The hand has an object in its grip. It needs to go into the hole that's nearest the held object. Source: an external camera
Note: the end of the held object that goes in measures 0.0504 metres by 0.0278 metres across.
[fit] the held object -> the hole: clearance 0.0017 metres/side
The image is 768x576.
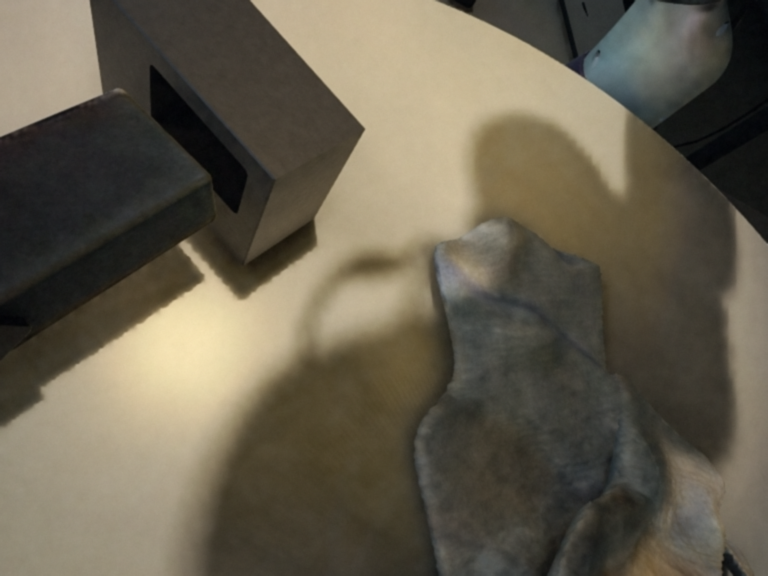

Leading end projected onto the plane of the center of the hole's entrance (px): (196, 144)
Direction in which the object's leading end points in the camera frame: [0.65, -0.60, 0.47]
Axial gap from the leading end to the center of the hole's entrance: 0.0104 m
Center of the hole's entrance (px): (196, 144)

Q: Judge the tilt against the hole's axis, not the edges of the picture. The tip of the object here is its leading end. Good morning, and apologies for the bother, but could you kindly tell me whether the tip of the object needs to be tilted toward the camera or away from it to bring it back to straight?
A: Away

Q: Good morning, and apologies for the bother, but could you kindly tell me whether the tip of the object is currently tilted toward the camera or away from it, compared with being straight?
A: Toward
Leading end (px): (173, 154)
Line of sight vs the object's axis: 72°

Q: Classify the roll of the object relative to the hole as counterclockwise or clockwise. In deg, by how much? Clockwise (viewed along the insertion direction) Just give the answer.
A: 9° counterclockwise

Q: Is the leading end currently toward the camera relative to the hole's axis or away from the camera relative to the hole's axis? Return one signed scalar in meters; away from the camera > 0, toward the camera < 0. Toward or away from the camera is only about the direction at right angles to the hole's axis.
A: -0.0003

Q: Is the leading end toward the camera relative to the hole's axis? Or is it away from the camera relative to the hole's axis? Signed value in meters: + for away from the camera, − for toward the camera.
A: -0.0003
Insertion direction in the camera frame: [0.62, -0.56, 0.55]
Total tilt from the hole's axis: 5°
